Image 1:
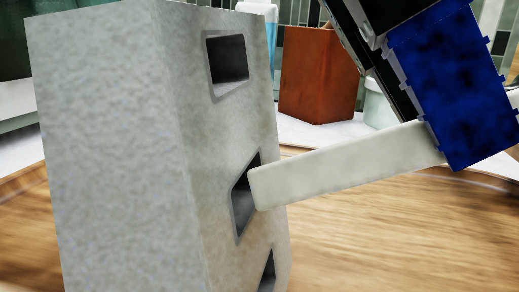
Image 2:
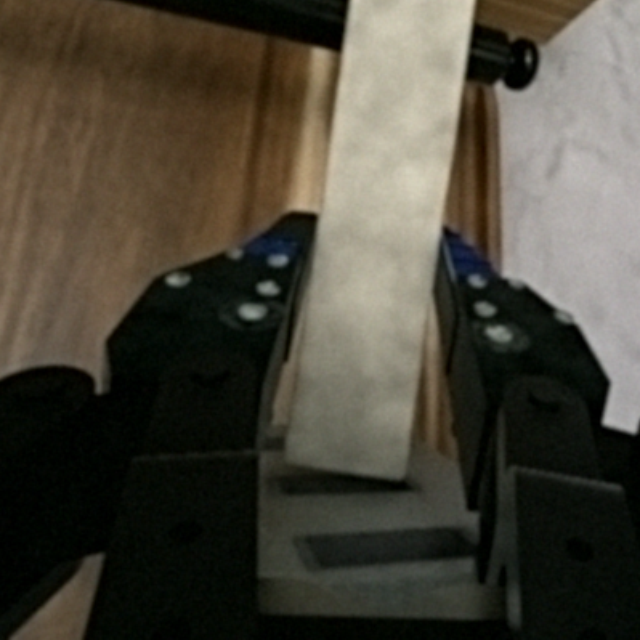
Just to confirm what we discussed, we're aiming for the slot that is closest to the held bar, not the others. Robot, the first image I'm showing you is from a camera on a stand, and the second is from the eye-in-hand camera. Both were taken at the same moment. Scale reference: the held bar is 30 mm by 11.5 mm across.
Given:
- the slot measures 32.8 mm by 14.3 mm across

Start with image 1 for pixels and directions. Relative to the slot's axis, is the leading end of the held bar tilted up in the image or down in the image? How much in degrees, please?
down, 13.9 deg
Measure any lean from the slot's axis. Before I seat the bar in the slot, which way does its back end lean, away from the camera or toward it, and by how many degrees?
Toward the camera, by 3.2 degrees.
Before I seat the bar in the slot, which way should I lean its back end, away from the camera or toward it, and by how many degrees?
Away from the camera, by 3.2 degrees.
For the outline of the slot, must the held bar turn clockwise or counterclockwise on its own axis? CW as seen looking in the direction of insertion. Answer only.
counterclockwise
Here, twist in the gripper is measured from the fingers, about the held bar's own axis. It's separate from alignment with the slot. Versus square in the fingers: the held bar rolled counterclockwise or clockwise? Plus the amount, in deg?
clockwise, 8.0 deg
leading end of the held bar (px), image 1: (265, 188)
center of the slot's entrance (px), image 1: (249, 189)
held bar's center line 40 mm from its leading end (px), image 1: (402, 150)
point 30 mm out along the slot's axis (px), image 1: (351, 187)
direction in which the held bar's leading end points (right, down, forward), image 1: [-0.92, 0.29, 0.27]
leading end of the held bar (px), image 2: (346, 462)
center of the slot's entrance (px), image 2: (344, 483)
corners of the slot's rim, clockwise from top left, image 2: (273, 476), (397, 473), (416, 491), (283, 495)
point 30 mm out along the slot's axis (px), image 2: (360, 357)
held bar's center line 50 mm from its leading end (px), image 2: (375, 265)
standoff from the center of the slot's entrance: 4.9 mm
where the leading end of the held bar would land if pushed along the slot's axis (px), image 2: (343, 483)
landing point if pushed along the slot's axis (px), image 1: (250, 189)
